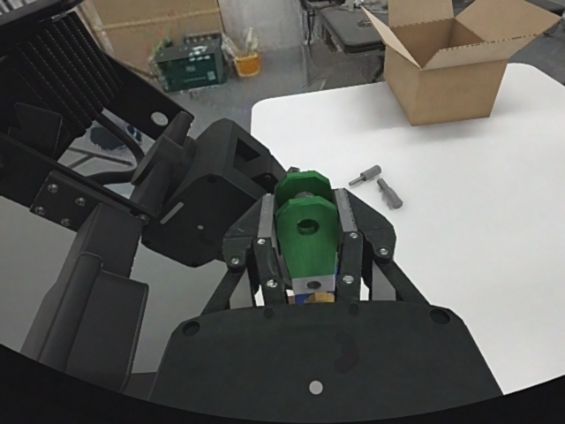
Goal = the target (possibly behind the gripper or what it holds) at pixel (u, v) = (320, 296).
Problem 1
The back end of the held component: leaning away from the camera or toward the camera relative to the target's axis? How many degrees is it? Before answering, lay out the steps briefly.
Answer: If it were straight, the held component would be seen about 34° from end-on
It's seen about 33° from end-on
Its back end leans 34 - 33 = 1° toward the camera, so its leading end points away from the camera
So: 1° toward

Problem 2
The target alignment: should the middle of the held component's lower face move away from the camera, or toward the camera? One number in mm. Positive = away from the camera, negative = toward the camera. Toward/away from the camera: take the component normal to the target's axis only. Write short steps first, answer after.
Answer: Leading end at [312, 280], target at [320, 296]
Gap along the axis ≈ 26.1 mm
Pushed straight on, it lands at [315, 301]
Its miss has a component of 4.3 px toward the camera
Scale that way ≈ 1.27 px/mm
Offset = 4.3 / 1.27 = 3.4 mm
So: +3.4
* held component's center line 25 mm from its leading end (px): [310, 256]
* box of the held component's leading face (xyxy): [291, 265, 335, 295]
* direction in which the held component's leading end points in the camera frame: [0.12, 0.70, 0.70]
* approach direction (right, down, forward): [0.13, 0.71, 0.69]
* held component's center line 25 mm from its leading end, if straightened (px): [309, 256]
